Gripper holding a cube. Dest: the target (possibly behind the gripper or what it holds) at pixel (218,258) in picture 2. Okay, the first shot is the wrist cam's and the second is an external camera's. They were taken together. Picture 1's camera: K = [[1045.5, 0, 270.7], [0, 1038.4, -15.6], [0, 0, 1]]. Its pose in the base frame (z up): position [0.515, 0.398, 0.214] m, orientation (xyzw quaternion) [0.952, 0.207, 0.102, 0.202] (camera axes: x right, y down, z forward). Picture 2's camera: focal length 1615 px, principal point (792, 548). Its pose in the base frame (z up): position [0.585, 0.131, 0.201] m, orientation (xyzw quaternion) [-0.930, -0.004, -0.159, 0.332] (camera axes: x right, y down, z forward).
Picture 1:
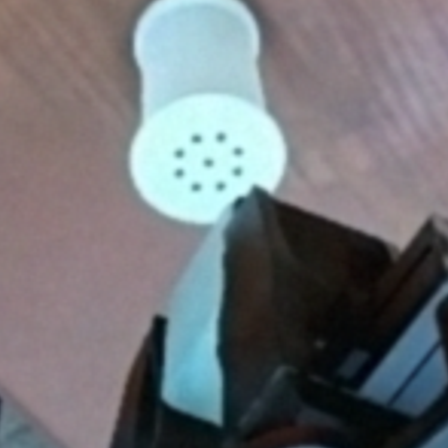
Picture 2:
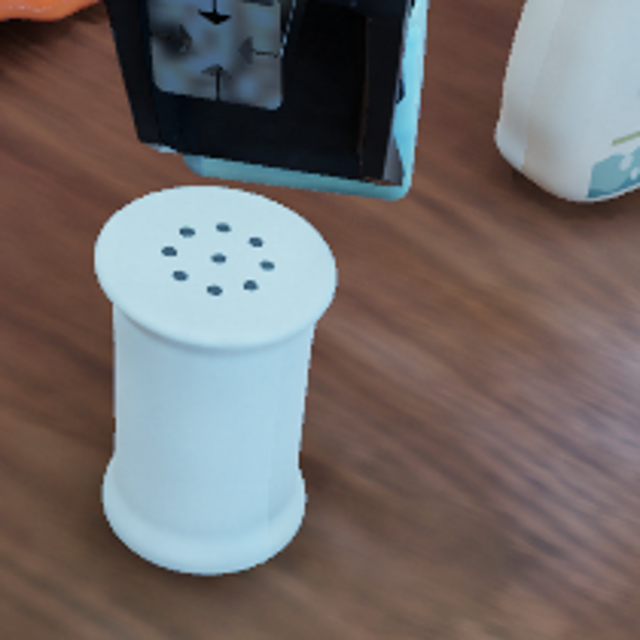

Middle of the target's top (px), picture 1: (208, 162)
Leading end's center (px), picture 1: (262, 272)
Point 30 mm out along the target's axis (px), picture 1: (219, 268)
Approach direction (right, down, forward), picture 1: [-0.11, -0.43, 0.90]
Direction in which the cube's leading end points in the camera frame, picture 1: [-0.03, -0.43, 0.90]
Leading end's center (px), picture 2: (308, 126)
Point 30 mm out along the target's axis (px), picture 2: (229, 65)
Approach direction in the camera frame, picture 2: [-0.30, 0.62, 0.73]
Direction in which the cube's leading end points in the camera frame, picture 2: [-0.23, 0.60, 0.77]
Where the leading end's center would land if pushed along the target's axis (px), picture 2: (293, 280)
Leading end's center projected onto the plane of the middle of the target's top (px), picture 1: (249, 185)
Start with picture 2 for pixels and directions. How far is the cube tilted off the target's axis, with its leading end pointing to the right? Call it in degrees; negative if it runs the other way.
4
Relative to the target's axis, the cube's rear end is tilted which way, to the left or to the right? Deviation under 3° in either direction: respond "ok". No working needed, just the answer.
Left
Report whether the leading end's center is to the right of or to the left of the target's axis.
Right
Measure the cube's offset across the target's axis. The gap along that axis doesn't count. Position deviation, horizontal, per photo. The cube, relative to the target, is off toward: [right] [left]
Right
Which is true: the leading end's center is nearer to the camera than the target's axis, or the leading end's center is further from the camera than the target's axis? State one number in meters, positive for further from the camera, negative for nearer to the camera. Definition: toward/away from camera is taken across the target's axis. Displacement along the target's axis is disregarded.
-0.0024
